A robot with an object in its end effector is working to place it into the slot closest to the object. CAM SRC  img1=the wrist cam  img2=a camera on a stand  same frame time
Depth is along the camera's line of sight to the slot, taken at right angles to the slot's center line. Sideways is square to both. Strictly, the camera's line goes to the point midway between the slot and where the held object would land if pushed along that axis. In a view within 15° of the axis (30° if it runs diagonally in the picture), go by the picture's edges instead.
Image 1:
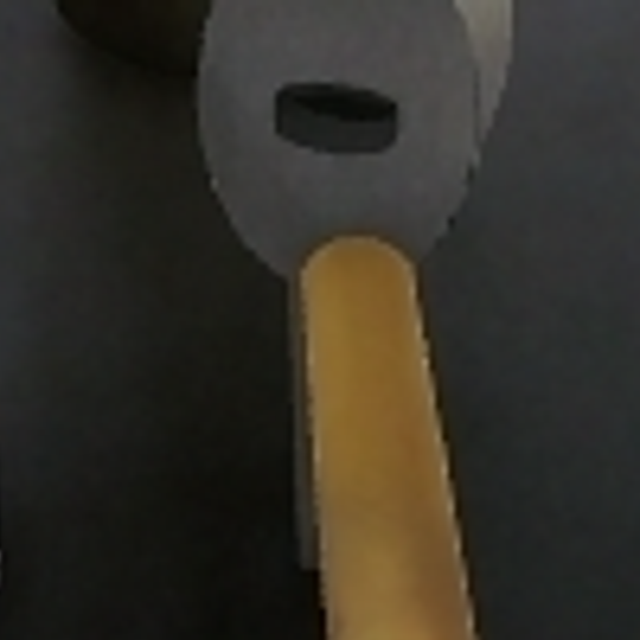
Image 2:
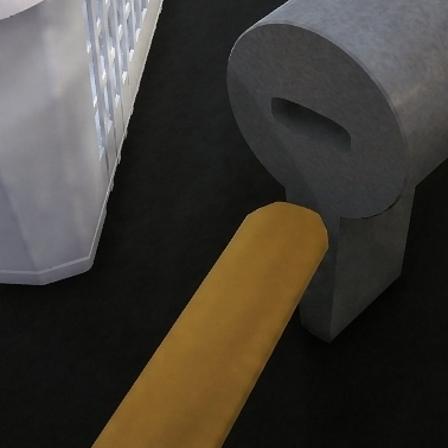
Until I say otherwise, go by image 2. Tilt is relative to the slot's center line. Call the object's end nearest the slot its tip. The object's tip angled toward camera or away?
away
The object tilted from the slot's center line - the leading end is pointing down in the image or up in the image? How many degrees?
15° up
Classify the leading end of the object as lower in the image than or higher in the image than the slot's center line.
lower
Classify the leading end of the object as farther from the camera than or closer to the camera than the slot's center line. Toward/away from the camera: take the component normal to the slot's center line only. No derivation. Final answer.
farther
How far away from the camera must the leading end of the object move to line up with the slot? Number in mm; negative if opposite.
-6.9
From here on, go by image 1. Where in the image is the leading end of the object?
[354, 257]
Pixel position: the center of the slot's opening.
[335, 120]
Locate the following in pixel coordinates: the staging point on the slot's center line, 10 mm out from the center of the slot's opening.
[323, 145]
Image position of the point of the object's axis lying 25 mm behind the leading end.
[362, 339]
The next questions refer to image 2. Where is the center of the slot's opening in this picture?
[309, 125]
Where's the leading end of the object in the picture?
[297, 213]
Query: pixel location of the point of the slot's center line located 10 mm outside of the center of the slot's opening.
[280, 147]
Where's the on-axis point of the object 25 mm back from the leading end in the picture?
[249, 294]
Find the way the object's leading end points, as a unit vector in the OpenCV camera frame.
[0.52, -0.68, 0.51]
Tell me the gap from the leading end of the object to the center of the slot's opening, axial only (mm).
13.4
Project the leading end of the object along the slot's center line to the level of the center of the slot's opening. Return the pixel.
[334, 182]
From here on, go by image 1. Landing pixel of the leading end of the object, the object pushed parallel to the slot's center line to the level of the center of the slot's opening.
[369, 221]
